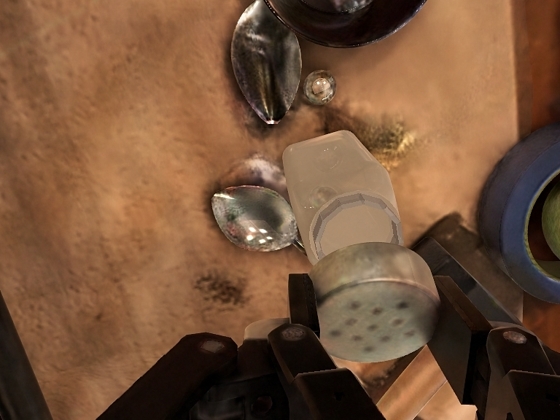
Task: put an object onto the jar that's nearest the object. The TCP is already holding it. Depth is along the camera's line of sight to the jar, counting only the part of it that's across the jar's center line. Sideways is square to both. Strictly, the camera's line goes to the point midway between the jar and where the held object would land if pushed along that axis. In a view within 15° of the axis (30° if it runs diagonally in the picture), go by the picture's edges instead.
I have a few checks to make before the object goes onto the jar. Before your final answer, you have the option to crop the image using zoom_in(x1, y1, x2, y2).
zoom_in(210, 130, 440, 360)
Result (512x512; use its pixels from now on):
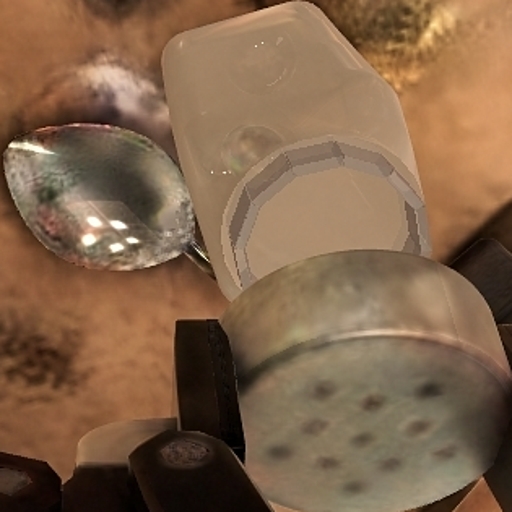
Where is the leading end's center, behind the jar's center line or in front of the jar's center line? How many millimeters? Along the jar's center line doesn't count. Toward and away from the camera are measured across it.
5.1 mm in front
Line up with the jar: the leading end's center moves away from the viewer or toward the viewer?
Away
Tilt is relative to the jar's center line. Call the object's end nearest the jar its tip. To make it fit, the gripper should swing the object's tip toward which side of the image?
Left
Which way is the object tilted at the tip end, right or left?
Right
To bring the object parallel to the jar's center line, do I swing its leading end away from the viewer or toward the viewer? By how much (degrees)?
16° away
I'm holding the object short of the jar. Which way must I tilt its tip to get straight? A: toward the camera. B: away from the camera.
B
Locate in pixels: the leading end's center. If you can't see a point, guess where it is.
[348, 347]
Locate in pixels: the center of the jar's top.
[333, 250]
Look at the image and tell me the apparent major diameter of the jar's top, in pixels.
201
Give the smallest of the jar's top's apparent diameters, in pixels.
177
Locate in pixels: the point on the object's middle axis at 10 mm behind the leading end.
[358, 401]
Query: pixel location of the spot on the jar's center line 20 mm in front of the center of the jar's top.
[358, 300]
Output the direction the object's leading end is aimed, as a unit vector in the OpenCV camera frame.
[-0.01, -0.63, 0.78]
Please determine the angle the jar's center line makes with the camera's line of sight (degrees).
27
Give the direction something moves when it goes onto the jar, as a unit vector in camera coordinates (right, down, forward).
[-0.06, -0.35, 0.94]
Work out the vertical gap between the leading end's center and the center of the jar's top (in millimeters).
40.4
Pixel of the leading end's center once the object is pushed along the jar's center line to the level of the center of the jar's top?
[300, 237]
